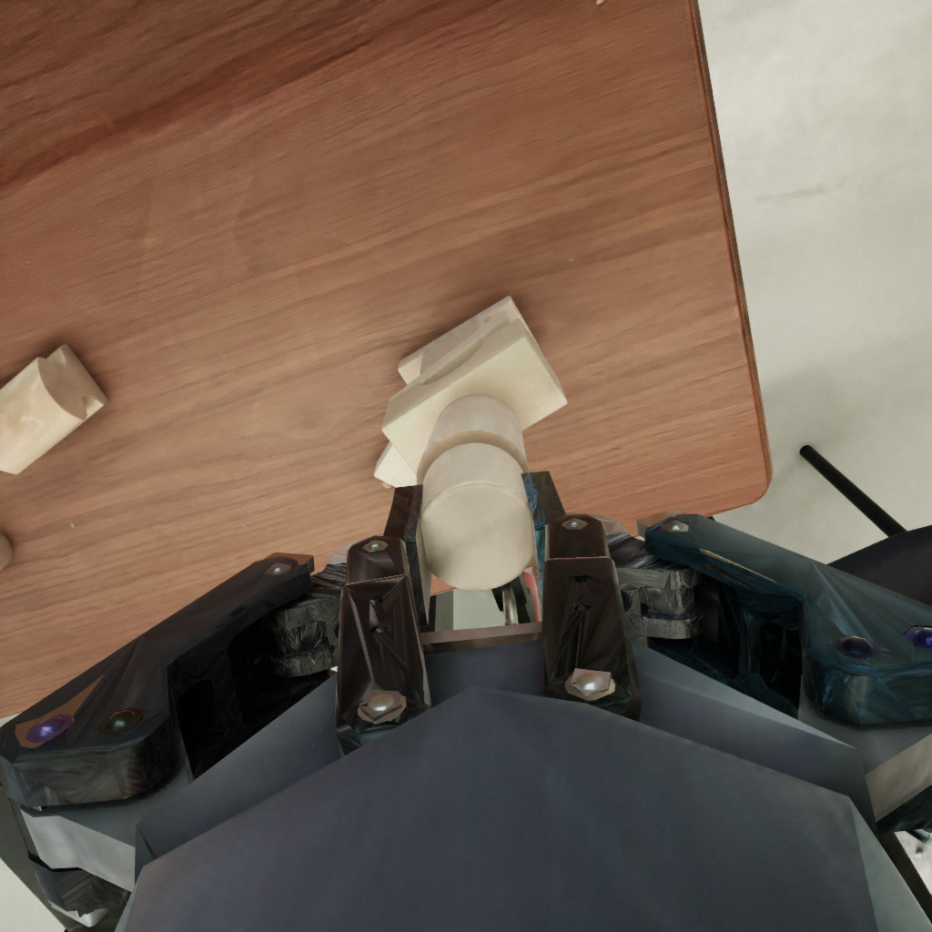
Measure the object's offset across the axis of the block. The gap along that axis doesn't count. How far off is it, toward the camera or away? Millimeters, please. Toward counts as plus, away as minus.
-1.8 mm
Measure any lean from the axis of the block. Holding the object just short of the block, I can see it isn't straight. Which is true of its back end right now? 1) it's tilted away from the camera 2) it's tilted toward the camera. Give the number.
2
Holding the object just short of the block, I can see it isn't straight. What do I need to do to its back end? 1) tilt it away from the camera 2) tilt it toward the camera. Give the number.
1
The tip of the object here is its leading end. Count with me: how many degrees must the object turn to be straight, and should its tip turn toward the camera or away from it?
6.0 degrees, toward the camera.
